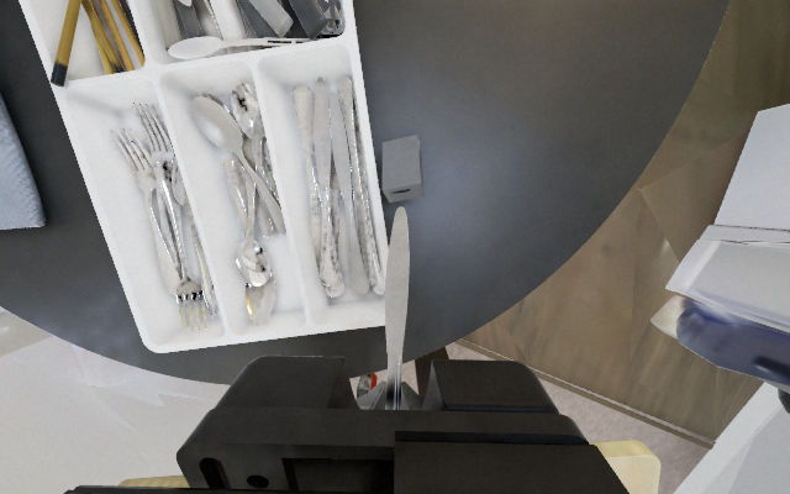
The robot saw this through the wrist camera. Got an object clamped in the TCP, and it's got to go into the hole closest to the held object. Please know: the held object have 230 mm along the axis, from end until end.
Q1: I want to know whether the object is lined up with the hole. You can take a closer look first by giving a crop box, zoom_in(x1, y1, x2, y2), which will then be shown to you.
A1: zoom_in(330, 160, 460, 290)
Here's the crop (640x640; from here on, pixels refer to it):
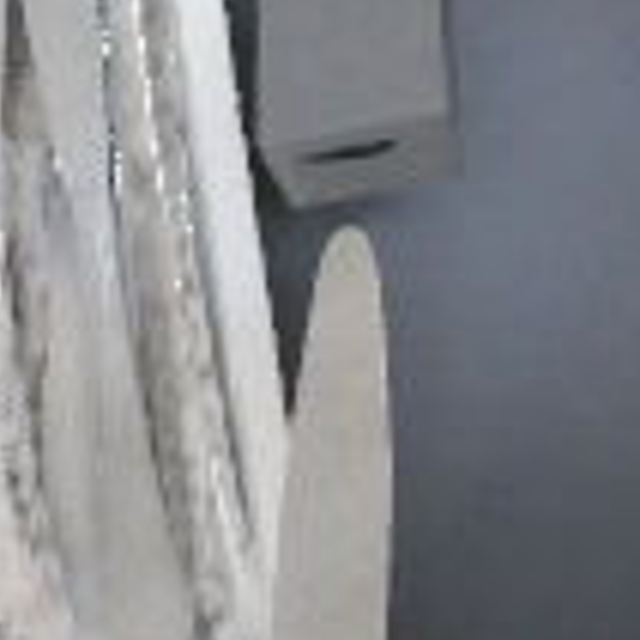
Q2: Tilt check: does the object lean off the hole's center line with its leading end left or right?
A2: right
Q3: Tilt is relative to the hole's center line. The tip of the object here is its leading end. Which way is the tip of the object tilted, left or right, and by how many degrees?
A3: Right, 3 degrees
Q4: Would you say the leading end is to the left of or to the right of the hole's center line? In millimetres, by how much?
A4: right, 0.2 mm
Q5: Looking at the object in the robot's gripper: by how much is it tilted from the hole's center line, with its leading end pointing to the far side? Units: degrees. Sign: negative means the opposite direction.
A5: 0
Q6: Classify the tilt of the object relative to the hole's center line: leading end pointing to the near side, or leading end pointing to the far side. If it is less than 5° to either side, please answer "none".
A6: none
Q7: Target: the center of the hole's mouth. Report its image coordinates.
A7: (345, 154)
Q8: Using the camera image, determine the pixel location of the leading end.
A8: (348, 228)
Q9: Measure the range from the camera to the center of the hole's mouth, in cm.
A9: 21.3 cm
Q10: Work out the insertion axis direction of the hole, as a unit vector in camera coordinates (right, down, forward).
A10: [-0.02, -0.93, 0.37]
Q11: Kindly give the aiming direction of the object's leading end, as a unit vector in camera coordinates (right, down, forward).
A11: [0.04, -0.93, 0.37]
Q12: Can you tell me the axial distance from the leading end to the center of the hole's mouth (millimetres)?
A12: 18.8 mm
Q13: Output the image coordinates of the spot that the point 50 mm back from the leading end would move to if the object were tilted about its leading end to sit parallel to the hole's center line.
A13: (356, 509)
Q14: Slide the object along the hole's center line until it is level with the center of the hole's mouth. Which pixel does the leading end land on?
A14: (345, 135)
